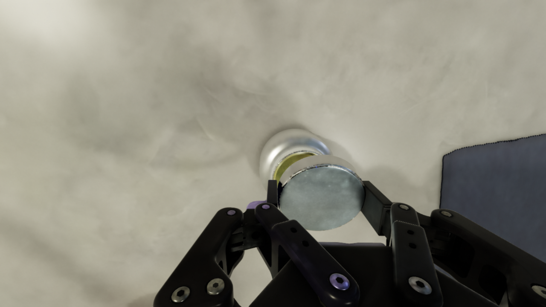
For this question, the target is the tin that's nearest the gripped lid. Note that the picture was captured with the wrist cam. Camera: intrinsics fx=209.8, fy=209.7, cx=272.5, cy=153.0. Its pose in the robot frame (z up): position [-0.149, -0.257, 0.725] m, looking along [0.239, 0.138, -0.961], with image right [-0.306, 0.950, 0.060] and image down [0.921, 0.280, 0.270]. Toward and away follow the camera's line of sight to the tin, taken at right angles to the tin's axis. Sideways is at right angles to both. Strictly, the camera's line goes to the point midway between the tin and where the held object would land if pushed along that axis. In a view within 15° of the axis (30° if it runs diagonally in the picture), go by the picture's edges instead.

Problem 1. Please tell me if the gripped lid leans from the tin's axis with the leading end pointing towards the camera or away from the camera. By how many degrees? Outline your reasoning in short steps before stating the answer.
Leading end at [318, 189]
10 mm back along its center line: [320, 198]
If it were straight, that would be at [322, 195]
The difference has a component of 2.1 px away from the camera
At about 1.21 px/mm, that's 2.1 / 1.21 = 1.7 mm
Its rear end leans asin(1.7 / 10) = 10° that way, so its leading end points towards the camera
So: 10° towards
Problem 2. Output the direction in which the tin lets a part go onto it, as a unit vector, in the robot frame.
[0.00, 0.00, -1.00]
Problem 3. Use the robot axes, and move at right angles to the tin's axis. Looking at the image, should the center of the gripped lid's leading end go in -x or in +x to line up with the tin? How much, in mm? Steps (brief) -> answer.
Move right ≈ -7.8 mm, along [-0.73, 0.68, 0.00]
Move away from the camera ≈ 3.9 mm, along [0.68, 0.73, 0.00]
x: -7.8 × -0.73 + 3.9 × 0.68 = 8.3 mm
So: 8.3 mm +x
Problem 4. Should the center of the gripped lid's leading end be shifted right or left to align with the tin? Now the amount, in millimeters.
7.8 mm left
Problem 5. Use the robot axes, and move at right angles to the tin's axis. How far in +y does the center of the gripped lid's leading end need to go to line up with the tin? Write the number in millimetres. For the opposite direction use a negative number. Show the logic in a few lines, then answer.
Move right ≈ -7.8 mm, along [-0.73, 0.68, 0.00]
Move away from the camera ≈ 3.9 mm, along [0.68, 0.73, 0.00]
y: -7.8 × 0.68 + 3.9 × 0.73 = -2.5 mm
So: -2.5
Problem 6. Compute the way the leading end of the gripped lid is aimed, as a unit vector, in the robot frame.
[-0.25, 0.00, -0.97]
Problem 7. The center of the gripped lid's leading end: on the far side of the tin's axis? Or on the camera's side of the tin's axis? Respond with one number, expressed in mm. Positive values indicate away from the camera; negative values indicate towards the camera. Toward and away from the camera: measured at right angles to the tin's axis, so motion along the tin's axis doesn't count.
-3.9
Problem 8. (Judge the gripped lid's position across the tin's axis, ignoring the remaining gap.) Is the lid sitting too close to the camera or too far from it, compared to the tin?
Too close
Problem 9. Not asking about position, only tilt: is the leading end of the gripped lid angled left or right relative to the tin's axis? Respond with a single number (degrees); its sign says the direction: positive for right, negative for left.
11
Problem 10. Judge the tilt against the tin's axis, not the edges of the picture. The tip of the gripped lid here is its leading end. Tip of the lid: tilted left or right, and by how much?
Right by 11°
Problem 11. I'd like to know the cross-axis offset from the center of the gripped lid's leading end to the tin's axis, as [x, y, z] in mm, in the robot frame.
[8.4, -2.4, 0.0]
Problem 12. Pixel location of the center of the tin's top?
[302, 180]
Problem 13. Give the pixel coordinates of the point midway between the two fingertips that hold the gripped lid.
[317, 188]
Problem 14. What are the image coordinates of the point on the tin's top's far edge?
[316, 204]
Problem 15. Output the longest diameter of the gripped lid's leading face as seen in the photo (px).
83
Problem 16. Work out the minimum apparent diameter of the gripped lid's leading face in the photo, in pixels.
64
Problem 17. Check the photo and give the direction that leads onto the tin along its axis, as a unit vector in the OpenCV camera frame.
[-0.06, -0.27, 0.96]
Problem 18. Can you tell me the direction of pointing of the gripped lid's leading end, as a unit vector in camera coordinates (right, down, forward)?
[0.02, -0.49, 0.87]
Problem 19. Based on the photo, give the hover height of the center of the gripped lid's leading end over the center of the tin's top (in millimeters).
35.6
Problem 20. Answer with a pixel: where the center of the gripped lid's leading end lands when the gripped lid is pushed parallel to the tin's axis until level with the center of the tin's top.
[308, 173]
